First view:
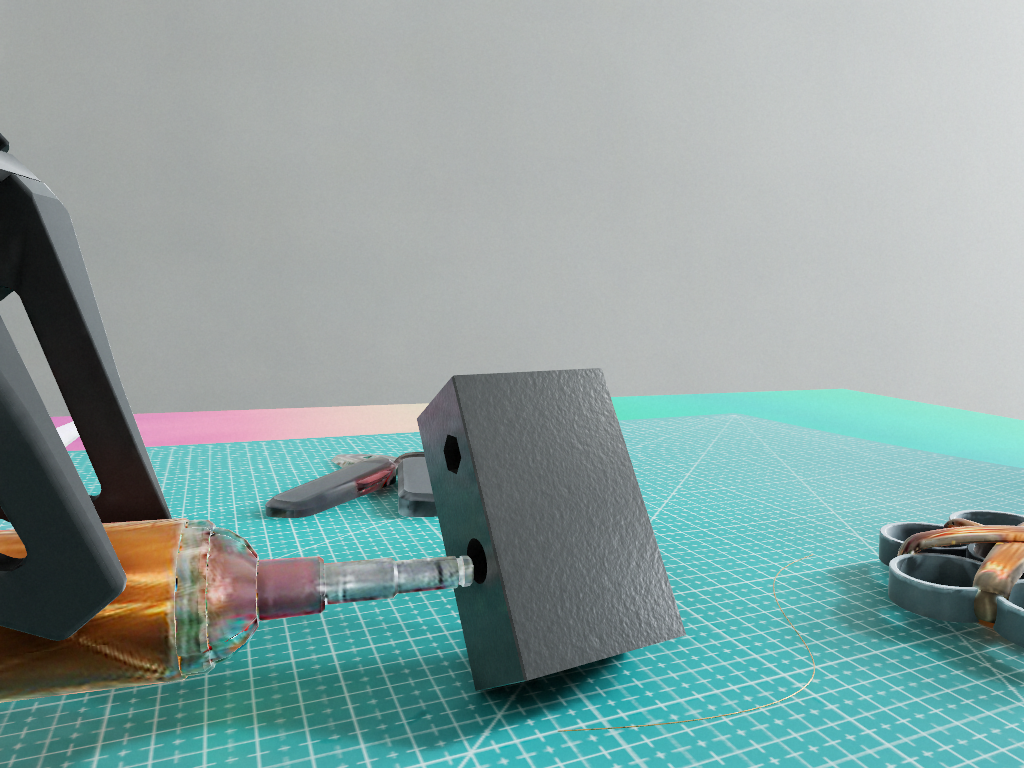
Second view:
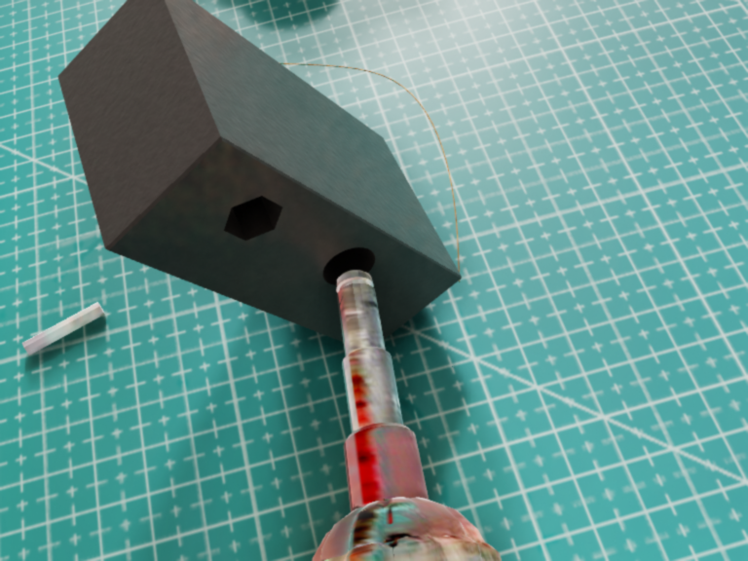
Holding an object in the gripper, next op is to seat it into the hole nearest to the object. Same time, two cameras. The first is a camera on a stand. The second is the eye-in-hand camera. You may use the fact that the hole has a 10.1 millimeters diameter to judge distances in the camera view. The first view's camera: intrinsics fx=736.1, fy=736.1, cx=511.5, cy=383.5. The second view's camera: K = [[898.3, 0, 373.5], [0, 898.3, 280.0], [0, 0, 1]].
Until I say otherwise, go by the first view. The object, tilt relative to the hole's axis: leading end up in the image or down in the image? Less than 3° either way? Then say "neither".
down

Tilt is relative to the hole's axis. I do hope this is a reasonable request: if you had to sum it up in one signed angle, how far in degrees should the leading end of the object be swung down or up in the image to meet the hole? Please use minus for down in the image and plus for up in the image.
+5.3°

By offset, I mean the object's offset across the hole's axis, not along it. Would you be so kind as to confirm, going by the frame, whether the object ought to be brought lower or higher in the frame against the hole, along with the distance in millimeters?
Higher, 1.8 mm

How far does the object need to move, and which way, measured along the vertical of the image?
1.8 mm toward the top

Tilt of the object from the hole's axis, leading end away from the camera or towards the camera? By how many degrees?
towards, 12.3°

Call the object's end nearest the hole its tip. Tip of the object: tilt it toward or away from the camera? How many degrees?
Away, 12.3°

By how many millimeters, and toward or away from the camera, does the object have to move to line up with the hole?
0.7 mm toward the camera.
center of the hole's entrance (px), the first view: x=476, y=561
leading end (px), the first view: x=471, y=570
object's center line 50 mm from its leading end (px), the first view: x=234, y=592
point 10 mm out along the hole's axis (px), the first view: x=435, y=568
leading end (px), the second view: x=353, y=278
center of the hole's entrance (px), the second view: x=349, y=266
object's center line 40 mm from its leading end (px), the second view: x=386, y=483
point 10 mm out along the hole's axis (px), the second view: x=369, y=308
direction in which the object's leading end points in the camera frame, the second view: [-0.14, -0.81, 0.57]
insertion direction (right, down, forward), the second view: [-0.37, -0.74, 0.56]
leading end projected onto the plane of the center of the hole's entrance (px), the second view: x=350, y=272
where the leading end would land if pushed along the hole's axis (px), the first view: x=476, y=569

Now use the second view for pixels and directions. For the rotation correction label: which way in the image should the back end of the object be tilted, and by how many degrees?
Right, 13.3°

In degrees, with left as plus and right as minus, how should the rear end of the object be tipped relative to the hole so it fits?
-13.3°
